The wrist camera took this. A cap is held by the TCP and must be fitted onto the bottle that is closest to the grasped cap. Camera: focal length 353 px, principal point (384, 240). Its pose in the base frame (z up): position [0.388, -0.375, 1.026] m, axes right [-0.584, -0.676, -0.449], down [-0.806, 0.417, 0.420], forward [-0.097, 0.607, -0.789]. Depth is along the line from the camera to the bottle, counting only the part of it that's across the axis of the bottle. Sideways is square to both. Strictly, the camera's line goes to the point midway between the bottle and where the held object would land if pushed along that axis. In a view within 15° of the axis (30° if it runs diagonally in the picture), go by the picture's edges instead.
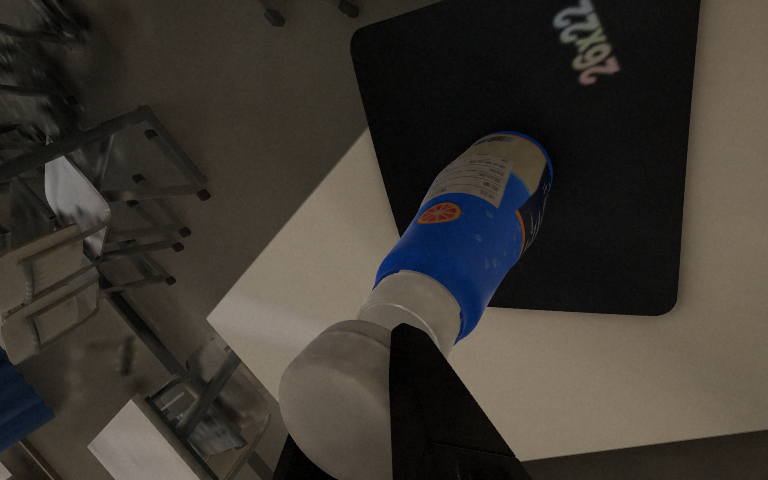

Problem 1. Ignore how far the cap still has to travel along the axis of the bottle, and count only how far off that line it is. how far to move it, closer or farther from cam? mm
closer, 2.6 mm
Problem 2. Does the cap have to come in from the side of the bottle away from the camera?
Yes
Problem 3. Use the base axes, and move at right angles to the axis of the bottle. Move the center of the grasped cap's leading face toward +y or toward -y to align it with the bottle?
-y
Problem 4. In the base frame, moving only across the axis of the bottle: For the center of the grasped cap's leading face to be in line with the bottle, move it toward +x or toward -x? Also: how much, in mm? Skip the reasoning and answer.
+x, 1.0 mm
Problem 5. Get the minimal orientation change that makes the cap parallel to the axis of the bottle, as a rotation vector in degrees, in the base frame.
[-7, -6, 0]
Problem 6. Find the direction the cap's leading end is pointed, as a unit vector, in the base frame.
[-0.11, 0.12, -0.99]
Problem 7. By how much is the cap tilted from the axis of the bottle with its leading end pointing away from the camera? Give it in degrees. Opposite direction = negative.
9
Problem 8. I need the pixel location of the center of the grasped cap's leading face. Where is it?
(371, 378)
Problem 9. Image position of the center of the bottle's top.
(396, 340)
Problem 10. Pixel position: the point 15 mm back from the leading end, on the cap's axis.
(346, 412)
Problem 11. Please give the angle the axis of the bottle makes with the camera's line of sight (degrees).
49 degrees
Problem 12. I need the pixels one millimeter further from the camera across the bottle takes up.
2.0
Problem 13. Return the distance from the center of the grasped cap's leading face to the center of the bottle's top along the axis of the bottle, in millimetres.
15.7 mm
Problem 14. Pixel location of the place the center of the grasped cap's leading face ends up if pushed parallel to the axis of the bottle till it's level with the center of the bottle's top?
(393, 344)
